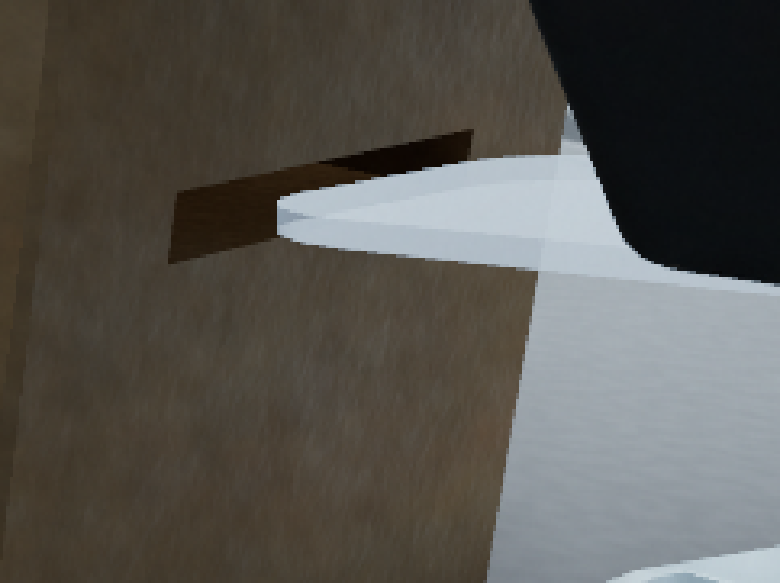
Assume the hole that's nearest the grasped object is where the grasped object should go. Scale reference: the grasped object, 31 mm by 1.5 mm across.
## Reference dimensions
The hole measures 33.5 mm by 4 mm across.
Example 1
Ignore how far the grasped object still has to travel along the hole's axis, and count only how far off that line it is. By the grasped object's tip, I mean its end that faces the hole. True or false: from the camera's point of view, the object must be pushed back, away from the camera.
False

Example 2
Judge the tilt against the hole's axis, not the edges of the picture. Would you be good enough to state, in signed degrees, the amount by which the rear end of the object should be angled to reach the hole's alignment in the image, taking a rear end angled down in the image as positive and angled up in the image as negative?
+7°

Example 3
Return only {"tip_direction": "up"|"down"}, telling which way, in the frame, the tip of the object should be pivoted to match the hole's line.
{"tip_direction": "up"}

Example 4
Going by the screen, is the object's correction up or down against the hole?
The correction is down on the screen.

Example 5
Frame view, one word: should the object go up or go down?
down

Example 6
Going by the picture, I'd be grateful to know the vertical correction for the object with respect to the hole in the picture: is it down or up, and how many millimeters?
Down, 1 mm

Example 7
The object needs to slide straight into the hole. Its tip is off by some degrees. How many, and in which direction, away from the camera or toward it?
7 degrees, away from the camera.

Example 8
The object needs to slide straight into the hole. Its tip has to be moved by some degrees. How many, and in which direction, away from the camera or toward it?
7 degrees, toward the camera.

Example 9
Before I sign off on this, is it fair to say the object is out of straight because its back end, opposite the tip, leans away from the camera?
No
